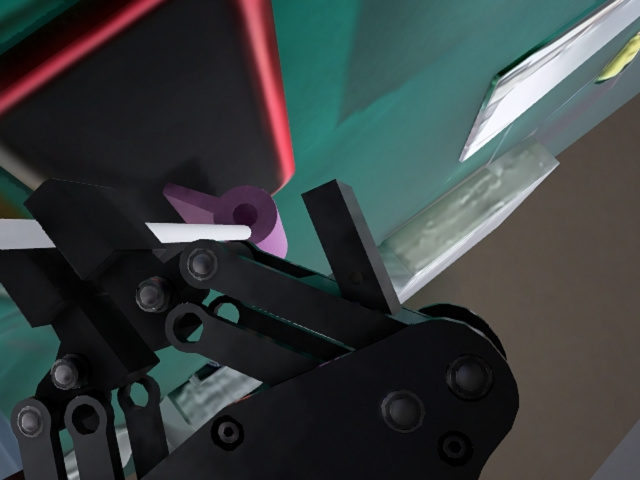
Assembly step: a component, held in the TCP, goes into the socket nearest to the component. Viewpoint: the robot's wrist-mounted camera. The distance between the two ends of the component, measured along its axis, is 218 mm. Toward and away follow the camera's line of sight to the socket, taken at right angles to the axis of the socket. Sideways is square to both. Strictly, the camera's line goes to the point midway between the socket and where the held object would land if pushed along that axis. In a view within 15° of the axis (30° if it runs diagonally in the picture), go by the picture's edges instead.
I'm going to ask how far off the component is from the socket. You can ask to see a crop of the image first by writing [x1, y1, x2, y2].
[200, 190, 300, 290]
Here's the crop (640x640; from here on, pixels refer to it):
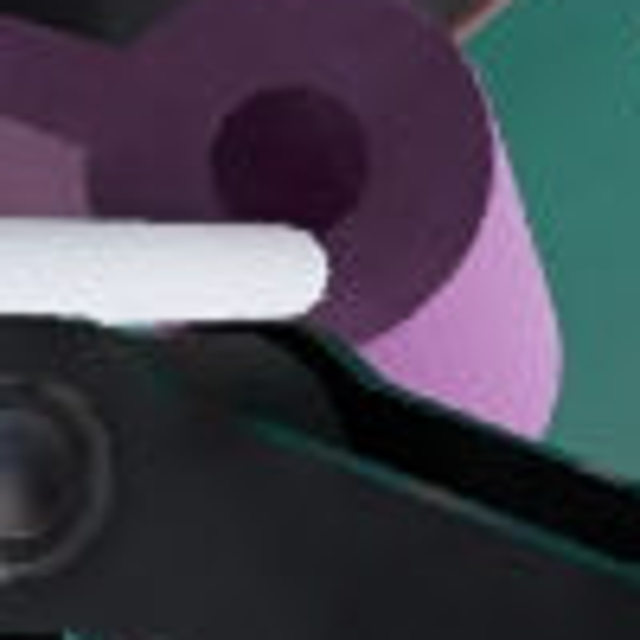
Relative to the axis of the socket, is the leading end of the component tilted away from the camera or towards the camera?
Away
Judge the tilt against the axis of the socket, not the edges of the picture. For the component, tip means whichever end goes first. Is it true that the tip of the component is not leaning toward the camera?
Yes
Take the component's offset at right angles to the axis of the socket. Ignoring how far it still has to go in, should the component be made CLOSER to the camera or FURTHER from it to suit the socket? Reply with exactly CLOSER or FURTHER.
FURTHER
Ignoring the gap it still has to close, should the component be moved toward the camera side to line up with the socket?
No
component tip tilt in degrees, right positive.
16
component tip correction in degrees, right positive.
-16
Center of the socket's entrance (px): [290, 162]
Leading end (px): [289, 271]
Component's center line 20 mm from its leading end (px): [154, 272]
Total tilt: 19°
